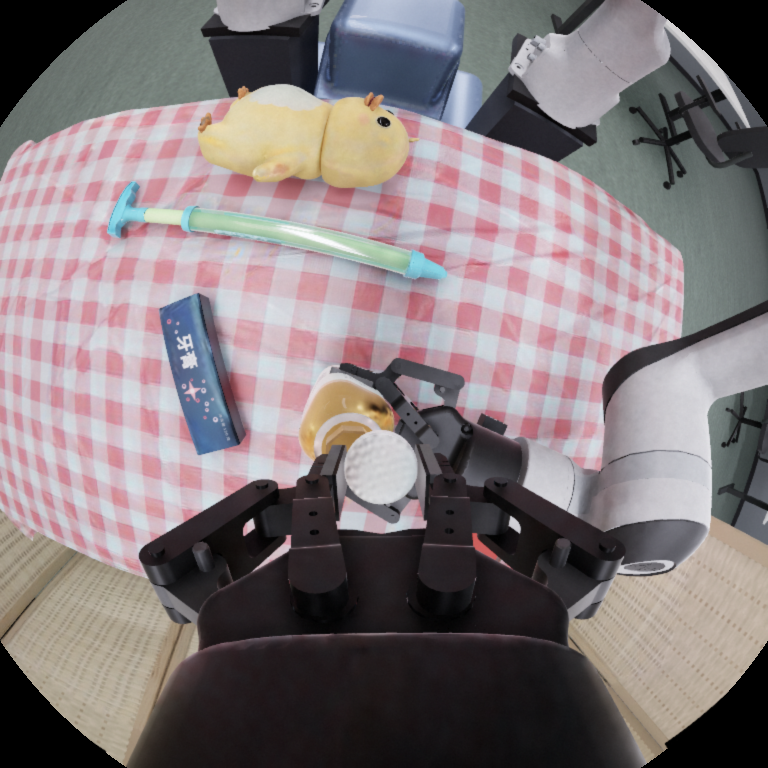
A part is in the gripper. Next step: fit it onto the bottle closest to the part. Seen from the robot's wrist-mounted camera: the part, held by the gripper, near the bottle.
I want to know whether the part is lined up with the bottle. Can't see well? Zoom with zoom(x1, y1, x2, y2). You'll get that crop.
zoom(280, 380, 440, 540)
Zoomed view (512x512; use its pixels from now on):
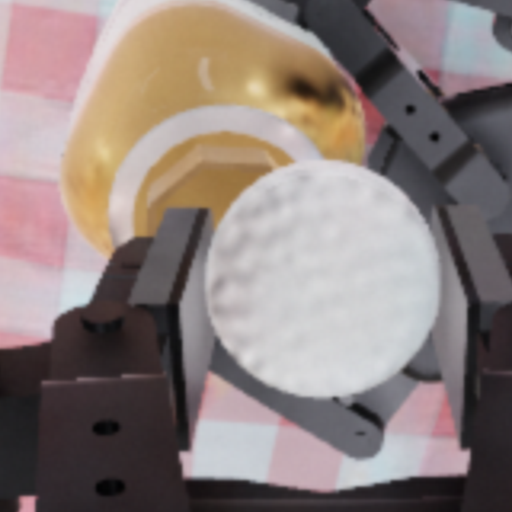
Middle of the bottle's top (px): [229, 241]
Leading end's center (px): [322, 270]
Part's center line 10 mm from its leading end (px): [322, 282]
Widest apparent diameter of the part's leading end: 223 px
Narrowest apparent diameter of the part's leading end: 216 px
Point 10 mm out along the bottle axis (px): [233, 263]
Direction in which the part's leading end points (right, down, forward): [-0.01, 0.07, 1.00]
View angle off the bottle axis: 21.8 degrees
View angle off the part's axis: 10.2 degrees
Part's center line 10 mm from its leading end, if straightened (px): [333, 296]
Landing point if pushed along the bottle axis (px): [309, 238]

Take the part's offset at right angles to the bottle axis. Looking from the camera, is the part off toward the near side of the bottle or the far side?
Far side

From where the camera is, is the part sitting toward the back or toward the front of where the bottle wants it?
back

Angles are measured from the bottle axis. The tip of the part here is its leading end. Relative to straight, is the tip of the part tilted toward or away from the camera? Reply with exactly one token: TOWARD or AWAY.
AWAY

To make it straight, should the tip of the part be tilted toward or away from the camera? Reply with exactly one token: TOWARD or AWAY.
TOWARD

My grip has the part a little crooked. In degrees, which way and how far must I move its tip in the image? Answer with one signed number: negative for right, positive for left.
5.2°

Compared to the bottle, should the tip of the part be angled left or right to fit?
Left.
